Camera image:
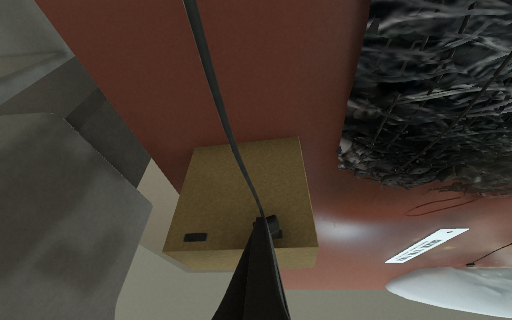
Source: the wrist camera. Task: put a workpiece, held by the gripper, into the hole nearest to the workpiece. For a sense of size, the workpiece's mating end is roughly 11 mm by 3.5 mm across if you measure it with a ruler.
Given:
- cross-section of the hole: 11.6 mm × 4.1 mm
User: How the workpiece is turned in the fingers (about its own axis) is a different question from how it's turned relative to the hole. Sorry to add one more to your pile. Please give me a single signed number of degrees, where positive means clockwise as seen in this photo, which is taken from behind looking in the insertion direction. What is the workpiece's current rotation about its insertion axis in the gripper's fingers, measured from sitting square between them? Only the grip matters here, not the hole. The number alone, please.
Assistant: -16

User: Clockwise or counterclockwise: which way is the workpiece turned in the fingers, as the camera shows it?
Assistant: counterclockwise

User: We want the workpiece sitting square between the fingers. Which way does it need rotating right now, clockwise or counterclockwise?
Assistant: It needs rotating clockwise, by 16°.

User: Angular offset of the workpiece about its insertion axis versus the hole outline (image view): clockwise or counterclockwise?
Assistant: counterclockwise
